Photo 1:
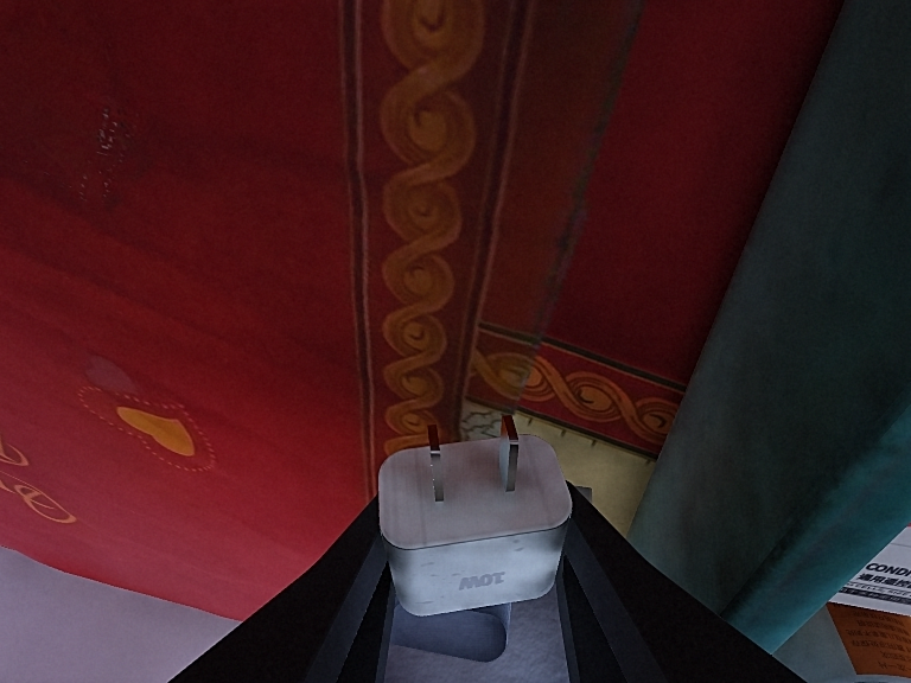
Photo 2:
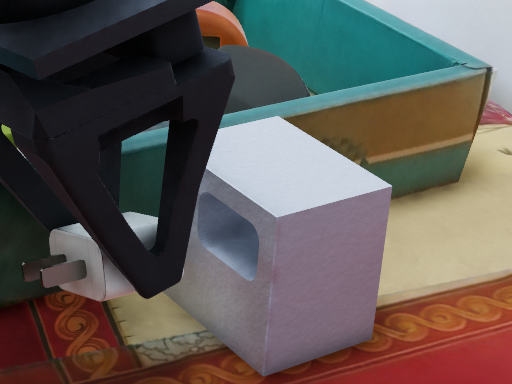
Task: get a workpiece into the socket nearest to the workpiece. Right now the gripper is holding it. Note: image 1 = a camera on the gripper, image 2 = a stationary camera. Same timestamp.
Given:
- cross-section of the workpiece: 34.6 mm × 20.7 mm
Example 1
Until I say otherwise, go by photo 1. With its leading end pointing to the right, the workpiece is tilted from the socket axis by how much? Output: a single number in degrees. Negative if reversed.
1

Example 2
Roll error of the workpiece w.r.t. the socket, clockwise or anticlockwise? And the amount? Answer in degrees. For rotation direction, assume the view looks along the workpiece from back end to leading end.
anticlockwise, 18°

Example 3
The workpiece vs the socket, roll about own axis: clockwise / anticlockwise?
anticlockwise

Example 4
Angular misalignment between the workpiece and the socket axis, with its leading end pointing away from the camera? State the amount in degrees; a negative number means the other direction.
1

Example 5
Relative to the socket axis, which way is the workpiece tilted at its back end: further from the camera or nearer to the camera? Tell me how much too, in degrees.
nearer, 1°

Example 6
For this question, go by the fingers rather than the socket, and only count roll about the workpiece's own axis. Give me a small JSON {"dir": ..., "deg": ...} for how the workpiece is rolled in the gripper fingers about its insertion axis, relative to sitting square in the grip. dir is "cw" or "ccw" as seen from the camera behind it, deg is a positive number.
{"dir": "ccw", "deg": 9}

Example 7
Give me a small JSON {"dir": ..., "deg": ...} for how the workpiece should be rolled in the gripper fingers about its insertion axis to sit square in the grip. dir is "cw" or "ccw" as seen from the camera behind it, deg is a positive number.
{"dir": "cw", "deg": 9}
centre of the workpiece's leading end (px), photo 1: (472, 560)
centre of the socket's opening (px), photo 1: (440, 605)
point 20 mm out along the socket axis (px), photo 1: (437, 568)
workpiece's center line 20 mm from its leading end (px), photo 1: (472, 514)
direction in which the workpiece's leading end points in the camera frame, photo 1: [0.03, 0.75, 0.66]
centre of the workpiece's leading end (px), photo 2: (155, 245)
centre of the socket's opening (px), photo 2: (227, 235)
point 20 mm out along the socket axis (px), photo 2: (177, 249)
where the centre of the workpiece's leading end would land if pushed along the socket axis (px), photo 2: (213, 229)
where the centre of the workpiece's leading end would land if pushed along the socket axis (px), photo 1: (472, 604)

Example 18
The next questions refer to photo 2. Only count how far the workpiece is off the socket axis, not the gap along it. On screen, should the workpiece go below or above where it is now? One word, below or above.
below

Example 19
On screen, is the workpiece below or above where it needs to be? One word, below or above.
above
